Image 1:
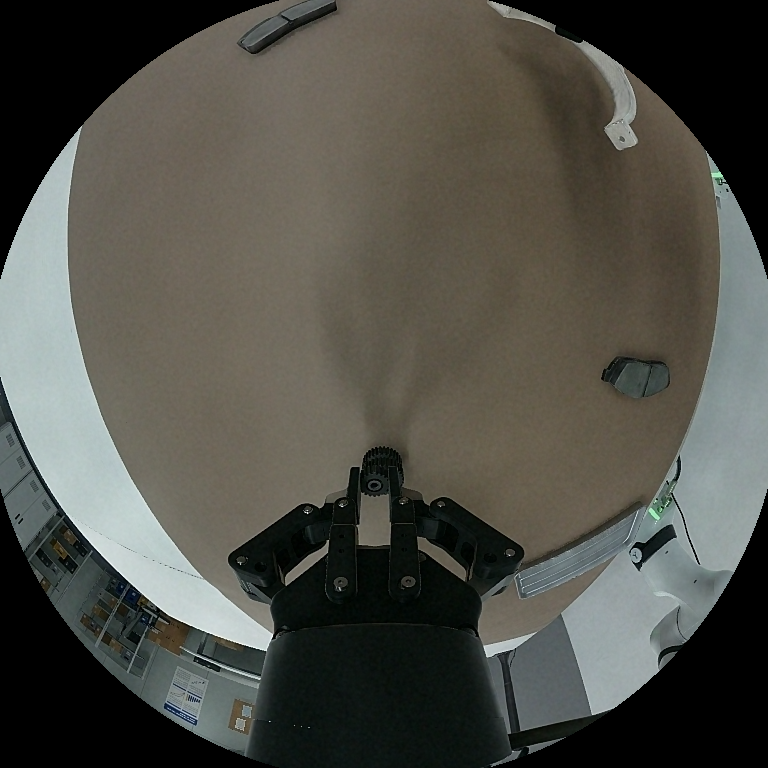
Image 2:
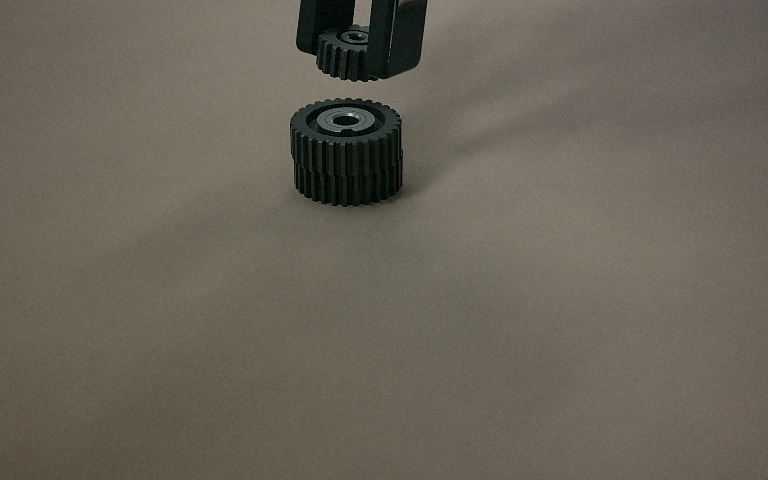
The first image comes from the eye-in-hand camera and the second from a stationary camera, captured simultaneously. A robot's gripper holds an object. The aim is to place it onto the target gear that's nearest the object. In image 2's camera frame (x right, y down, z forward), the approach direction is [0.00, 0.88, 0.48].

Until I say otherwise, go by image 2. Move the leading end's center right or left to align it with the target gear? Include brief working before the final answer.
Leading end at (353, 67), target gear at (346, 119)
Gap along the axis ≈ 10.1 mm
Pushed straight on, it lands at (353, 98)
Its miss has a component of 8.2 px right
Scale that way ≈ 3.4 px/mm
Offset = 8.2 / 3.4 = 2.4 mm
Answer: Left
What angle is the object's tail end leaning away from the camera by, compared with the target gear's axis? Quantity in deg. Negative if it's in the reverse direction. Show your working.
Leading end at (353, 67)
10 mm back along its center line: (356, 36)
If it were straight, that would be at (353, 36)
The difference has a component of 0.2 px away from the camera
At about 1.3 px/mm, that's 0.2 / 1.3 = 0.2 mm
Its tail end leans asin(0.2 / 10) = 1° that way, so its leading end points towards the camera
Answer: 1
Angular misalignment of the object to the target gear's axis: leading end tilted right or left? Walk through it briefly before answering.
Leading end at (353, 67)
10 mm back along its center line: (356, 36)
If it were straight, that would be at (353, 36)
The difference has a component of 3.5 px right
At about 3.42 px/mm, that's 3.5 / 3.42 = 1.0 mm
Its tail end leans asin(1.0 / 10) = 6° that way, so its leading end points left
Answer: Left
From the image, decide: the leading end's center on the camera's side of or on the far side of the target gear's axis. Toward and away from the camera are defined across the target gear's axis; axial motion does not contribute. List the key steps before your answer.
Image 2: leading end at (353, 67), target gear at (346, 119)
Image 1: leading end at (374, 477), target gear at (382, 481)
Let g be the gap along the axis, d the offset away from image 2's camera, and s the offset to the right in image 2
s ≈ 2.4 mm
In image 2 it looks 15.2 mm out along the axis: 0.91 g + 0.42 d = 15.2
In image 1 it looks -2.7 mm out along the axis: 0.68 g - 0.6 d - 0.43 s = -2.7
Solving: g = 10.1 mm, d = 14.3 mm
Answer: Far side
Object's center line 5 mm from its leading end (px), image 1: (374, 481)
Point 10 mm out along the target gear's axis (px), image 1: (382, 490)
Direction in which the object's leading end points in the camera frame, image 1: [-0.07, -0.31, 0.95]
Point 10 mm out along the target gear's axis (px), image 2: (345, 87)
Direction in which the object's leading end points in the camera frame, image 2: [-0.10, 0.88, 0.46]
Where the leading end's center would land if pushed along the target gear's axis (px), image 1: (374, 468)
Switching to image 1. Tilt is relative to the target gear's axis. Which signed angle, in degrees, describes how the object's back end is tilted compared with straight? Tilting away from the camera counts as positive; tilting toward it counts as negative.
-4°
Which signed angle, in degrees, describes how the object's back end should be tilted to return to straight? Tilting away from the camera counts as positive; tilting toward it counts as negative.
+4°
